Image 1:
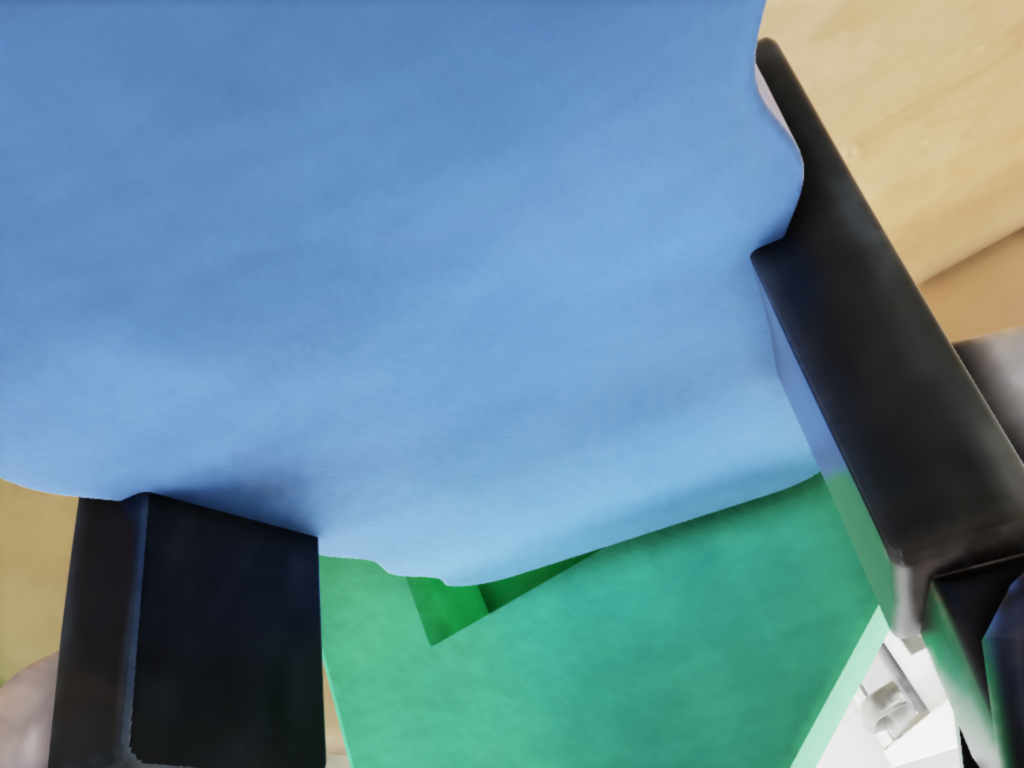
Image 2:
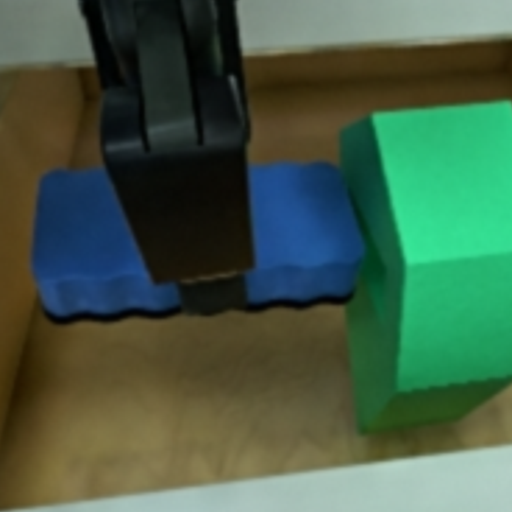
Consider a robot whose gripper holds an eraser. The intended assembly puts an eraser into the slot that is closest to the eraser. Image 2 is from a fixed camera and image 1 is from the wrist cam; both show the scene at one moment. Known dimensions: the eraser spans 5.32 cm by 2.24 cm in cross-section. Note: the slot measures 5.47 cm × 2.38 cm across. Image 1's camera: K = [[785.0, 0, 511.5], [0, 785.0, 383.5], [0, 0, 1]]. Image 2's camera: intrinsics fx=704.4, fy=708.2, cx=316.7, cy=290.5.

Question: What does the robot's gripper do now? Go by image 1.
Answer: Tilt the eraser's rear end 5.0° toward the top of the picture, pivoting on its leading end. Twist it 12.4° anticlockwise, as seen from its rear end. Shift the eraser 10.5 mm to the left and 1.4 mm toward the bottom of the picture. Then guide it straight in.
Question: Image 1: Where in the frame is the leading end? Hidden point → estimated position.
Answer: (615, 462)
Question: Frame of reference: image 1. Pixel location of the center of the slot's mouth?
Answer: (554, 488)
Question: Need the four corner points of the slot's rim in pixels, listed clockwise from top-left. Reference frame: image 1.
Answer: (382, 511), (674, 335), (759, 459), (429, 648)
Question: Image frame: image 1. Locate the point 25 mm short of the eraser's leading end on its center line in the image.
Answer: (559, 410)
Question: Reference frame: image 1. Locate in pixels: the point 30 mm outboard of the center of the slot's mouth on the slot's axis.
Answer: (468, 413)
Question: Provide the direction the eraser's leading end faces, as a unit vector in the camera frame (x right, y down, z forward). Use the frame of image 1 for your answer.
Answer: [0.37, 0.33, 0.87]
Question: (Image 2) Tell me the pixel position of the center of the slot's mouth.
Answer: (364, 251)
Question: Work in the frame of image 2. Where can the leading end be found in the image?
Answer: (349, 229)
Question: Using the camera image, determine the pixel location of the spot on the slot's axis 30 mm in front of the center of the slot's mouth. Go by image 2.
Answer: (281, 261)
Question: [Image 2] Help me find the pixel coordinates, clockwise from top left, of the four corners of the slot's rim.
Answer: (348, 184), (386, 268), (382, 325), (347, 237)
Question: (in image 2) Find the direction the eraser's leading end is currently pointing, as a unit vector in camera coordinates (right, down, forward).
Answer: [0.98, -0.07, 0.21]
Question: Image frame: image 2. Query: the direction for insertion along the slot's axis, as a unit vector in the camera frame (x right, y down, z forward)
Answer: [0.98, -0.12, 0.14]
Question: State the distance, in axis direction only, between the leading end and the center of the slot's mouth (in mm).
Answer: 3.4
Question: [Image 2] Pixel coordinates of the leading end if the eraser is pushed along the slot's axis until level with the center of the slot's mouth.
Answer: (358, 228)
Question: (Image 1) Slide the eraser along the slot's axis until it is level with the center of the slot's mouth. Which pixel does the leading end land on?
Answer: (621, 470)
